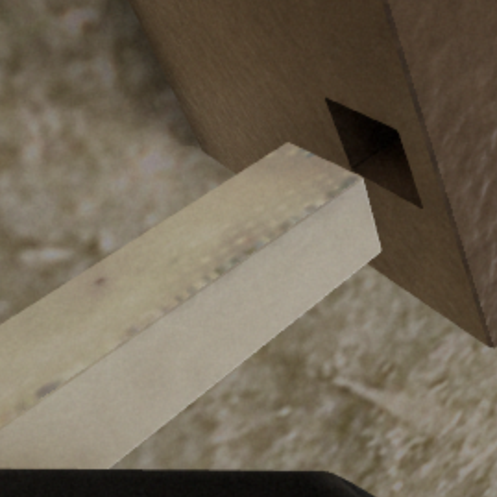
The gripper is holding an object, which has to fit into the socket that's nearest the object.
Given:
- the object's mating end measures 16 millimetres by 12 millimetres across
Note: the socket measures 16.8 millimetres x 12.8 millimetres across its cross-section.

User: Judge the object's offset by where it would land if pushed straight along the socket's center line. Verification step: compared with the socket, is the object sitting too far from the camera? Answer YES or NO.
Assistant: NO
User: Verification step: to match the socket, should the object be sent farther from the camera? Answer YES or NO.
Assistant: YES
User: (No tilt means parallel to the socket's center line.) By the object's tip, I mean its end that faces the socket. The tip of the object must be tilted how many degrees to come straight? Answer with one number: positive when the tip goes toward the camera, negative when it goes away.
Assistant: +4°
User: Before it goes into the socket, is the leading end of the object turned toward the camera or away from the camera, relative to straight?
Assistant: away
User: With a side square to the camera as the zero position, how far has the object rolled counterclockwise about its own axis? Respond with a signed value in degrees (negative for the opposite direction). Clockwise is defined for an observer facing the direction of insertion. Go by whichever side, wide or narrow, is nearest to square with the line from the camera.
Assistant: -36
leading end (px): (336, 193)
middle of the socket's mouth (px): (372, 151)
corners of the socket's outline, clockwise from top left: (323, 96), (397, 130), (424, 210), (351, 170)
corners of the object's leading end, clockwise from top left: (287, 140), (364, 175), (387, 248), (312, 208)
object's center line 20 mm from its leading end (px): (206, 283)
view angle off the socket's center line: 68°
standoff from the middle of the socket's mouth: 8.8 mm
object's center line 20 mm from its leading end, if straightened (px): (204, 284)
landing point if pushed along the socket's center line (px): (389, 156)
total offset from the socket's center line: 4.3 mm
